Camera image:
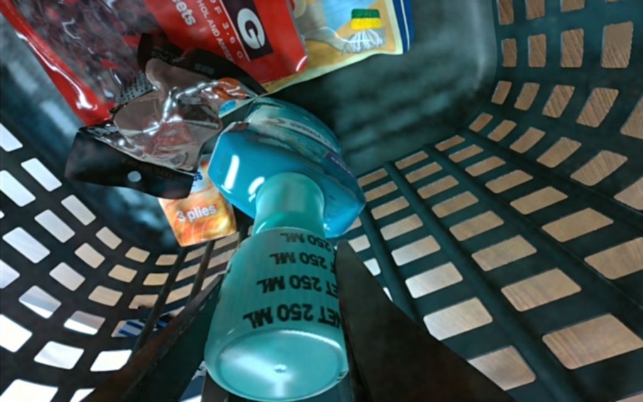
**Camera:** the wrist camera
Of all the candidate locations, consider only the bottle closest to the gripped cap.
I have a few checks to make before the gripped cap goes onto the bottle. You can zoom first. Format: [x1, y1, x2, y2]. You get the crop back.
[210, 150, 430, 370]
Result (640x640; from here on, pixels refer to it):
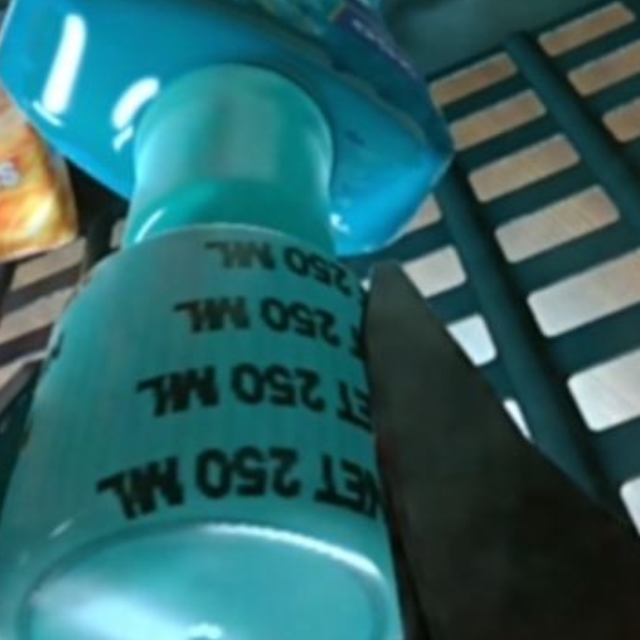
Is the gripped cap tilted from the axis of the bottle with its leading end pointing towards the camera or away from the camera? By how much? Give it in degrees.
2.2° towards
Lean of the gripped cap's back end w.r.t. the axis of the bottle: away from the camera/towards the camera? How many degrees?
2.2° away
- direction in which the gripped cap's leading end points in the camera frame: [-0.06, -0.49, 0.87]
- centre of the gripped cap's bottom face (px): x=223, y=350
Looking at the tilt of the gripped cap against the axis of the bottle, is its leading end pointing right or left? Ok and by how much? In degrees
0.7° right
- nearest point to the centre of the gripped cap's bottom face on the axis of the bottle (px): x=227, y=330
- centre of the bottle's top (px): x=229, y=280
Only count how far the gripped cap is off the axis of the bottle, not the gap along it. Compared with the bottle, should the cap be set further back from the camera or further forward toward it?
Further forward
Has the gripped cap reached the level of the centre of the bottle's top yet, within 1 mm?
no
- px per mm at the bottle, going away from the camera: 7.4
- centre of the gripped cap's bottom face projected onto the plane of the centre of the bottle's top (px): x=226, y=299
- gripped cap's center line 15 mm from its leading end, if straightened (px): x=218, y=471
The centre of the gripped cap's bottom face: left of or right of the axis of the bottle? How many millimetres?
0.2 mm left
